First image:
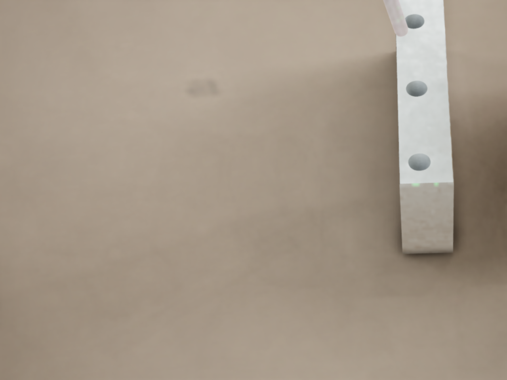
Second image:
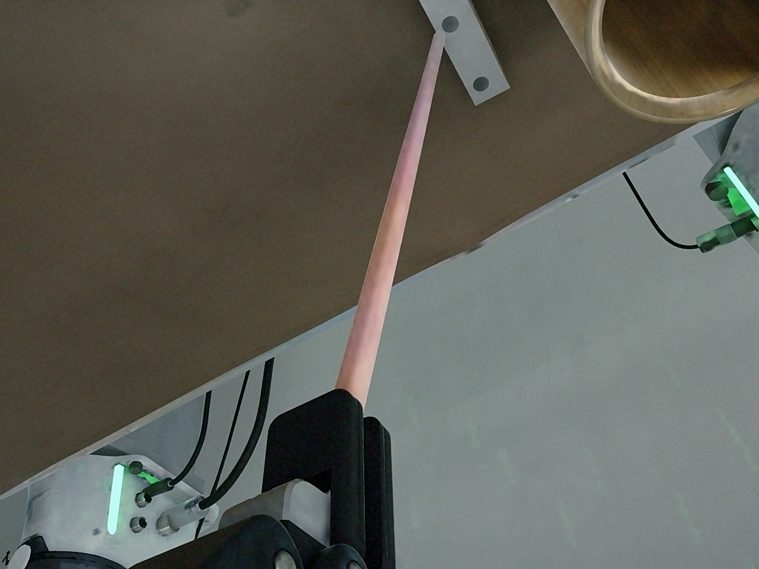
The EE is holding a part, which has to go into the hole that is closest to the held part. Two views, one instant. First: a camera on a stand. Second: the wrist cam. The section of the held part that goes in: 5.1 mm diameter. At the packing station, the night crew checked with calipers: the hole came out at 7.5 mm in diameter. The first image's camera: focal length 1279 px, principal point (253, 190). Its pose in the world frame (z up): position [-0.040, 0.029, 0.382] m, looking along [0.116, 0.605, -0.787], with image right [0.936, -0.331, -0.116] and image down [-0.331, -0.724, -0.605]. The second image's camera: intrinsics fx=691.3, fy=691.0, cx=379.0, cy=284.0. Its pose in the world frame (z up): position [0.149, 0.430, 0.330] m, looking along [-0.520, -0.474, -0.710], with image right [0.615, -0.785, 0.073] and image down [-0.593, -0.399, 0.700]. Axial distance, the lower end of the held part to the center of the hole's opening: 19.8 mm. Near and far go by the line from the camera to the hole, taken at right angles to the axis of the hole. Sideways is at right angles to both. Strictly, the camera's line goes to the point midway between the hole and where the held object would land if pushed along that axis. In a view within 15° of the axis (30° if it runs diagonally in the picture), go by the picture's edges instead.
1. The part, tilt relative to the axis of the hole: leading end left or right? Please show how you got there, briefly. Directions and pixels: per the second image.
Leading end at (440, 35)
50 mm back along its center line: (423, 99)
If it were straight, that would be at (459, 97)
The difference has a component of 34.2 px left
At about 2.84 px/mm, that's 34.2 / 2.84 = 12.0 mm
Its rear end leans asin(12.0 / 50) = 14° that way, so its leading end points right
So: Right

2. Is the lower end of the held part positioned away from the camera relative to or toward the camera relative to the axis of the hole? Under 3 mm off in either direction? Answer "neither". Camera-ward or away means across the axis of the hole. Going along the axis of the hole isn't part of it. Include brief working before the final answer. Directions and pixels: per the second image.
The second image: leading end at (440, 35), hole at (450, 24)
The first image: leading end at (402, 34), hole at (416, 88)
Let g be the gap along the axis, d the offset away from the second image's camera, and s the offset to the right in the second image
s ≈ -5.4 mm
In the second image it looks 2.3 mm out along the axis: 0.44 g + 0.9 d + 0.02 s = 2.3
In the first image it looks 18.9 mm out along the axis: 0.67 g - 0.74 d - 0.11 s = 18.9
Solving: g = 19.7 mm, d = -6.9 mm
So: Toward

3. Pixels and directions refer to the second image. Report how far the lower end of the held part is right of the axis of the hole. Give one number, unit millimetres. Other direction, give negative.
-5.4
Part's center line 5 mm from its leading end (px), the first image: (399, 23)
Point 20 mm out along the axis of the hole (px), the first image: (415, 49)
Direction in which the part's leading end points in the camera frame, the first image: [0.33, 0.66, 0.68]
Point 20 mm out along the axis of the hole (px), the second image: (457, 45)
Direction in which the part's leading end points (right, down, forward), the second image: [0.18, -0.71, 0.68]
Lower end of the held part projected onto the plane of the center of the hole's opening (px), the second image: (433, 14)
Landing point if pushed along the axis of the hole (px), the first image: (404, 73)

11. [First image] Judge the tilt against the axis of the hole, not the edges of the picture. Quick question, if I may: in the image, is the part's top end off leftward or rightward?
It is off 13° leftward.

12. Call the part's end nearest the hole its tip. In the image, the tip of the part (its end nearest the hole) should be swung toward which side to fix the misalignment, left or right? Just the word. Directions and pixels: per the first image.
left
